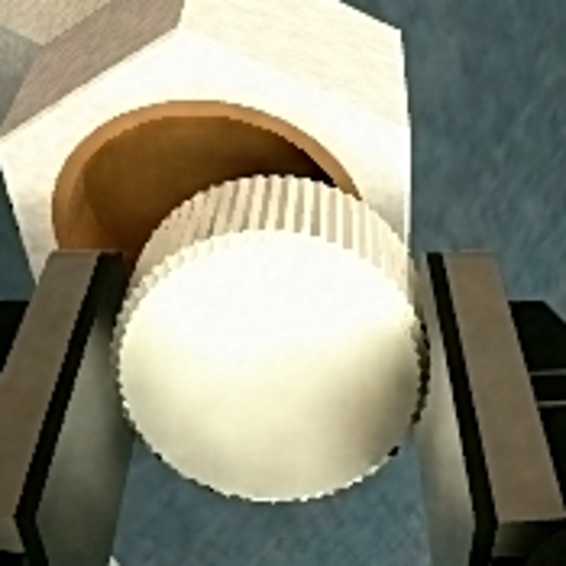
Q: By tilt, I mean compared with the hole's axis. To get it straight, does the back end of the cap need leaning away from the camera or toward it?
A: Away from the camera
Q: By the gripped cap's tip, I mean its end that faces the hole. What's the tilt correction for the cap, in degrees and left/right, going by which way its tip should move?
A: 2° left
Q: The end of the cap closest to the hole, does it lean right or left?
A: It leans right.
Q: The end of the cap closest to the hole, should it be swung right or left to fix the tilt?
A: It should be swung left.
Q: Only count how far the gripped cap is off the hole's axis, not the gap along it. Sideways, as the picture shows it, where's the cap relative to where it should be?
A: Too far right
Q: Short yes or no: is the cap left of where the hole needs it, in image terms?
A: No
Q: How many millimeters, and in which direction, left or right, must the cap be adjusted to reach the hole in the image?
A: 8.6 mm, left
